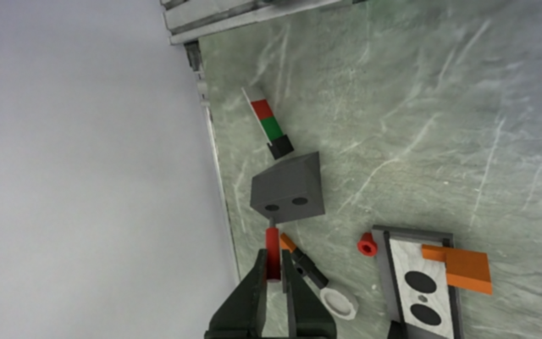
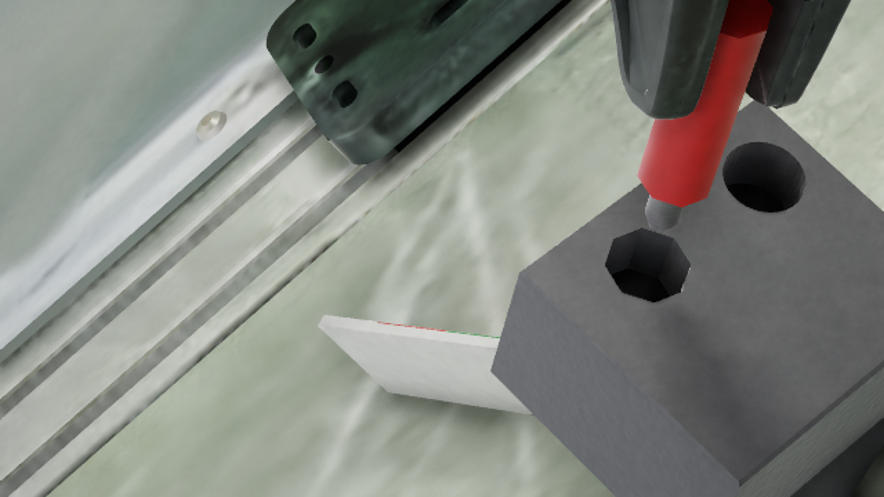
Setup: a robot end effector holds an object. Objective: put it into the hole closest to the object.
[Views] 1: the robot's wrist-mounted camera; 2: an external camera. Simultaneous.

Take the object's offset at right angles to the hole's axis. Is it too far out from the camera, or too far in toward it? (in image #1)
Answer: Too far in toward the camera, 2 mm.
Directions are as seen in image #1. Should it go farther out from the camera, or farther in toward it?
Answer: Farther out from the camera, 2 mm.
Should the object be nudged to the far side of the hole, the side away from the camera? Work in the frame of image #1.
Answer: Yes
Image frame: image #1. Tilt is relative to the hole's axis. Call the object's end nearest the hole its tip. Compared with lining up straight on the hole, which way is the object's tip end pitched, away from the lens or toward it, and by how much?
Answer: Away from the lens, 4°
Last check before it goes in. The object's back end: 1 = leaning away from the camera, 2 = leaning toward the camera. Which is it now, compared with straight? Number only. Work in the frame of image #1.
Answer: 2
